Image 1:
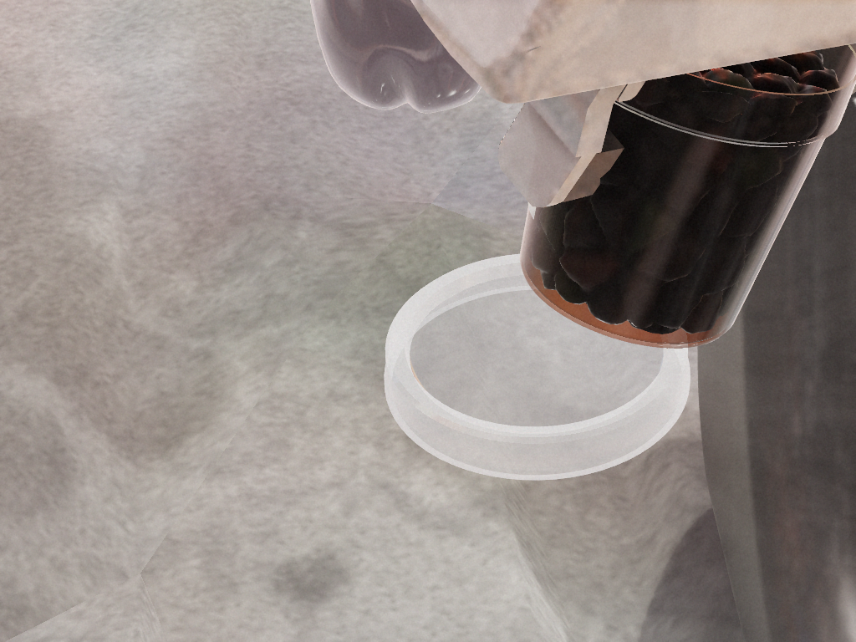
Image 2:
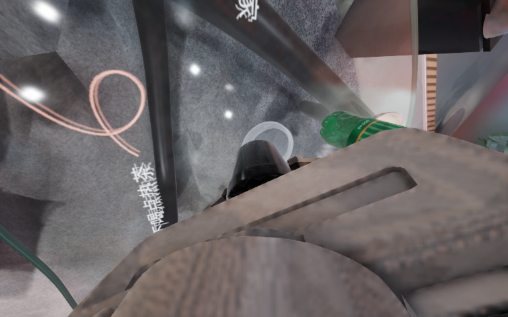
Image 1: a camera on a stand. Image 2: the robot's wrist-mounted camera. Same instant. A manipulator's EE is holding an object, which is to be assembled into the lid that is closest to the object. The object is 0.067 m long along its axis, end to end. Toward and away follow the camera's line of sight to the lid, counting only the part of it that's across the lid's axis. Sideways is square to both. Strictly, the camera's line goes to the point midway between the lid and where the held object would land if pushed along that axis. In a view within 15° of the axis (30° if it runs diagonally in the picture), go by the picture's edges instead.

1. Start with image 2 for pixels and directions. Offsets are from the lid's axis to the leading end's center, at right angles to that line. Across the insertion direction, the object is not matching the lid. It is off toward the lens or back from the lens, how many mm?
Toward the lens, 13.2 mm.
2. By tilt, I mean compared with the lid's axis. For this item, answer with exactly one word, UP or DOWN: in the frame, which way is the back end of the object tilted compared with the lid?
DOWN
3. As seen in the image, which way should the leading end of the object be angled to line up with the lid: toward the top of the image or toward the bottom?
bottom
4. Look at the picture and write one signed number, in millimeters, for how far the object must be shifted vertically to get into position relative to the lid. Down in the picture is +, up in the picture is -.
-17.2 mm
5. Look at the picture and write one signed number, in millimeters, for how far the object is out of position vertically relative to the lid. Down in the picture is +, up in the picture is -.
+17.2 mm
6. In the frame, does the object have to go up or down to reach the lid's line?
It has to go up in the frame.
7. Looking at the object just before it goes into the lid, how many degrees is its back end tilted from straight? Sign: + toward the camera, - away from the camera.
+9°
